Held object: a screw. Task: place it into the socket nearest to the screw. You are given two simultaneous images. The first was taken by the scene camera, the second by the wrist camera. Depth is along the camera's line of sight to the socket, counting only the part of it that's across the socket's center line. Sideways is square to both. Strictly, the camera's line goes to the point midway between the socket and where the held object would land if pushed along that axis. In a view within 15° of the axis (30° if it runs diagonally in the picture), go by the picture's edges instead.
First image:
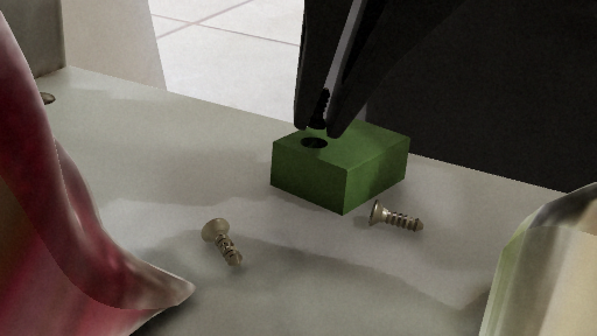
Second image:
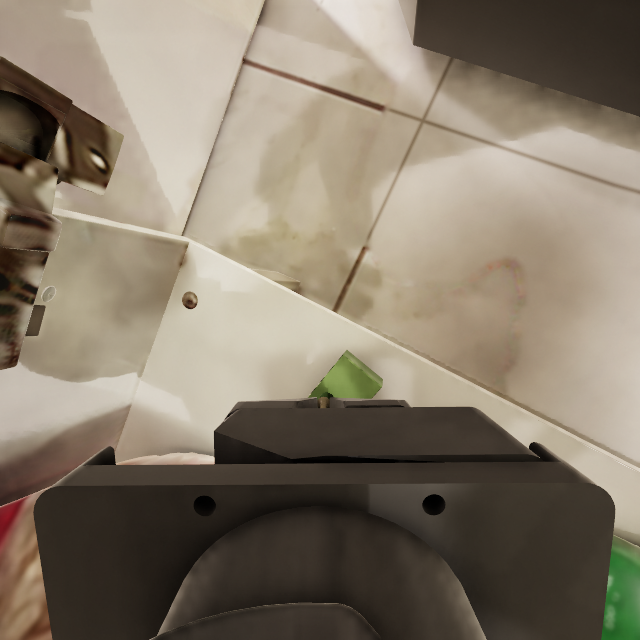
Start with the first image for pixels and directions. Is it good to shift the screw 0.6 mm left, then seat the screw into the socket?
Not yet. That move goes the wrong way. Swing the screw's tail end 13 deg left and 4 deg away from the camera, pivoting on its leading end. Shift the screw 0.6 mm right. Then guide it straight in.
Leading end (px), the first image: [313, 123]
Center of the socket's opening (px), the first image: [313, 142]
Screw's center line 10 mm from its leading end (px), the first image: [324, 94]
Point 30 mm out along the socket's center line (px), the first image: [322, 46]
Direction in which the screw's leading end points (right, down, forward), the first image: [-0.30, 0.83, 0.48]
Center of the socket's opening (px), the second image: [326, 399]
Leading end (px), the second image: [323, 403]
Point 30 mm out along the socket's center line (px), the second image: [313, 423]
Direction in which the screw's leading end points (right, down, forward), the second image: [0.01, -0.17, 0.99]
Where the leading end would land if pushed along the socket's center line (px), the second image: [326, 399]
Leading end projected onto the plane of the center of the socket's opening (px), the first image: [312, 142]
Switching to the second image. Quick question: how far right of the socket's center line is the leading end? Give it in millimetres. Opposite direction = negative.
-0.6
